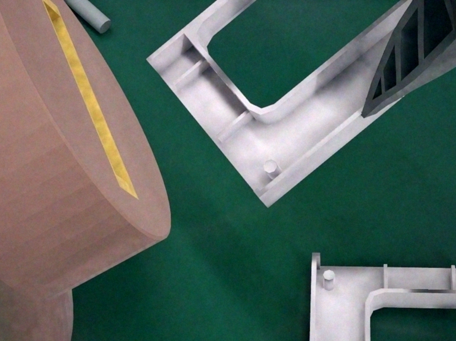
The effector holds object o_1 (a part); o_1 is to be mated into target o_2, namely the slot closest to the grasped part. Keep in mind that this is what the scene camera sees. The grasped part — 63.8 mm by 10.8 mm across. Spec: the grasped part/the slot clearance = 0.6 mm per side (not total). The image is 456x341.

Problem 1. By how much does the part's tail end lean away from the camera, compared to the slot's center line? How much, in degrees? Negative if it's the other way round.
8
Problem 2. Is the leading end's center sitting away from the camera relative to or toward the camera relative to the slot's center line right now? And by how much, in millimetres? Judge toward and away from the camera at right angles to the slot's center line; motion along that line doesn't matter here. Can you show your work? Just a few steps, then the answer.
Leading end at x=205, y=131, slot at x=86, y=91
Gap along the axis ≈ 22.9 mm
Pushed straight in, it lands at x=144, y=165
Its miss has a component of 13.0 px away from the camera
Scale that way ≈ 0.69 px/mm
Offset = 13.0 / 0.69 = 18.8 mm
Final answer: Away, 18.8 mm
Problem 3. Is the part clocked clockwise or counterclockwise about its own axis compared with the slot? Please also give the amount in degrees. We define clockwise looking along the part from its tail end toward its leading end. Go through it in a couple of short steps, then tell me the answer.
Across its leading end, its midline runs from x=151, y=65 to x=263, y=202
Matched to the slot, that would run from x=151, y=65 to x=263, y=203
So it's rolled about 0°
Final answer: 0°
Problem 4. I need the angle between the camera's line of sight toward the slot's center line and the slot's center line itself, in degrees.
77°
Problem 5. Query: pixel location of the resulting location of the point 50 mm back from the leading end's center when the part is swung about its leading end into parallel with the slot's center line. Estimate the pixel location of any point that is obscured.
x=343, y=55
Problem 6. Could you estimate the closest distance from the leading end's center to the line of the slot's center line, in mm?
34.7 mm
